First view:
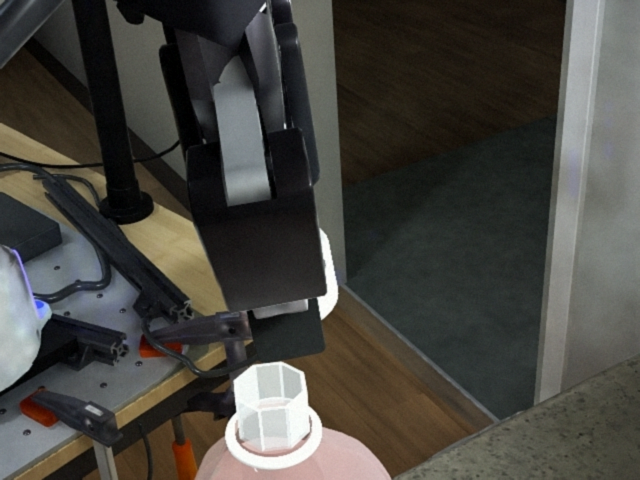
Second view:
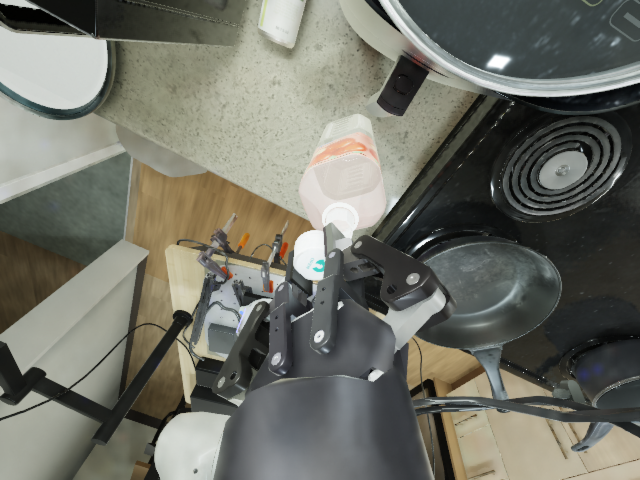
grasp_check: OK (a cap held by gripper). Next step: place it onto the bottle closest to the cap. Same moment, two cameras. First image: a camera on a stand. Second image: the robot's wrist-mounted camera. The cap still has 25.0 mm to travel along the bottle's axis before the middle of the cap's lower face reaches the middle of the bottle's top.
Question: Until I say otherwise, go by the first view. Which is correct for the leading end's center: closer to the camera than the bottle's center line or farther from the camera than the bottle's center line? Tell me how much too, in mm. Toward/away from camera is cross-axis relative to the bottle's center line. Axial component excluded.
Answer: 13.2 mm farther
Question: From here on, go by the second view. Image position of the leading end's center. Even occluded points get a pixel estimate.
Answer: x=315, y=247
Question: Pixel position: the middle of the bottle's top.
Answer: x=338, y=231
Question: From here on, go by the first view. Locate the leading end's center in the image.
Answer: x=291, y=297
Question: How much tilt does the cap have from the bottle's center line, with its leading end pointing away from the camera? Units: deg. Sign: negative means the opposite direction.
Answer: 7.1
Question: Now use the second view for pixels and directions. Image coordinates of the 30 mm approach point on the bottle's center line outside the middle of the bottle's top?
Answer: x=335, y=252
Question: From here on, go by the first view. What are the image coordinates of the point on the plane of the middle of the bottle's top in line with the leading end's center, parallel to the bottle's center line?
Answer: x=295, y=357
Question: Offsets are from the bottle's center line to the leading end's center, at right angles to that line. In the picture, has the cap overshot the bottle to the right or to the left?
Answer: It has overshot to the right.
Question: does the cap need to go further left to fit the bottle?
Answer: yes
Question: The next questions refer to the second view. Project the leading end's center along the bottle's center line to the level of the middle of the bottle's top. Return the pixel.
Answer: x=319, y=230
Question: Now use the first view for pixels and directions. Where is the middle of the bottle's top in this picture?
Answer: x=270, y=385
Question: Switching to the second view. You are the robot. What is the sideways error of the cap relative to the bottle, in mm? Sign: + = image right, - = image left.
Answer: -16.0 mm
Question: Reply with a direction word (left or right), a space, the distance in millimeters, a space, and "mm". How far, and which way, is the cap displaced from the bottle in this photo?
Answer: left 16.0 mm
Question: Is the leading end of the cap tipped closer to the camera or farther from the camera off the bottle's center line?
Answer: farther
